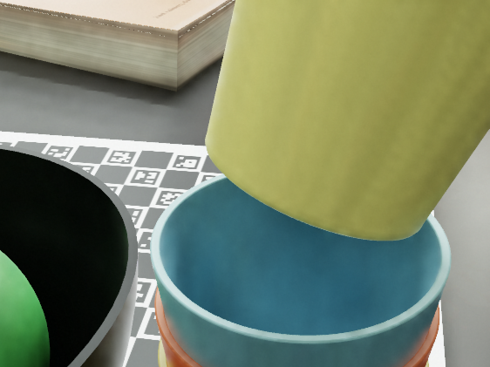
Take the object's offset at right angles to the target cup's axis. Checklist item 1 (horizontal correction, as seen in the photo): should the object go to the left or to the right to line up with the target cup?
Left
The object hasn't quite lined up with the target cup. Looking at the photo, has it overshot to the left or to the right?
It has overshot to the right.
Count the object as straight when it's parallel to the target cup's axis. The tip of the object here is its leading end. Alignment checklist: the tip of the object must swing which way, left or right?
right
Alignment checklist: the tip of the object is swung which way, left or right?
left
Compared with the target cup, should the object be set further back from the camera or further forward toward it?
Further forward
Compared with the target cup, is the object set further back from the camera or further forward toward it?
Further back
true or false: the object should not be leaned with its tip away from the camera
false
